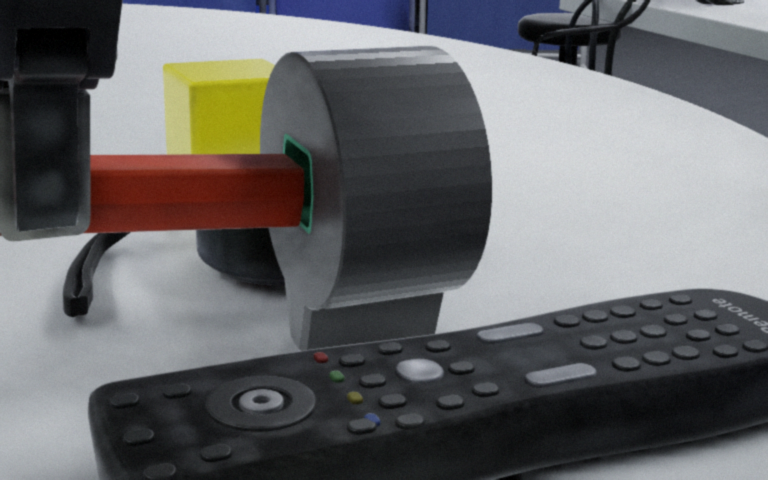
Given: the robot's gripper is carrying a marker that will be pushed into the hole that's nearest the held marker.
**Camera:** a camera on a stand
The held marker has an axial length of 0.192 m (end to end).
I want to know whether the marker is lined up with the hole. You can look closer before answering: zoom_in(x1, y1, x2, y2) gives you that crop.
zoom_in(110, 80, 390, 360)
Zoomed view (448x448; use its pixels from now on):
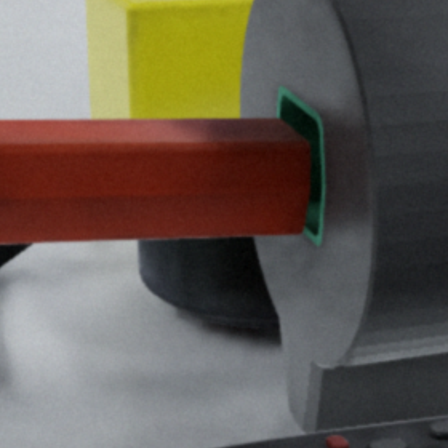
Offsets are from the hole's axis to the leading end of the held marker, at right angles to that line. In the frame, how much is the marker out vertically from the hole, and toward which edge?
1.8 mm, toward the bottom edge
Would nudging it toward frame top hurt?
No
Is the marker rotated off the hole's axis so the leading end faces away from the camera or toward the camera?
Away
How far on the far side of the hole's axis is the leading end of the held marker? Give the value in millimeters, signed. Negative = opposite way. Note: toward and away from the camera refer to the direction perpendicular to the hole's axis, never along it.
-2.4
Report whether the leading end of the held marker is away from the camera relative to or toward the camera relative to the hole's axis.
Toward
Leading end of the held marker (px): (291, 175)
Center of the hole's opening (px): (299, 164)
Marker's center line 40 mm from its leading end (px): (65, 179)
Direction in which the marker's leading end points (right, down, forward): [0.91, -0.04, 0.42]
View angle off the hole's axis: 72°
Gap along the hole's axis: 2.5 mm
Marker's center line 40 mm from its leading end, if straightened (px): (64, 197)
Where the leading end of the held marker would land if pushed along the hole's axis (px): (304, 174)
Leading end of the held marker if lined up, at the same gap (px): (286, 165)
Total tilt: 5°
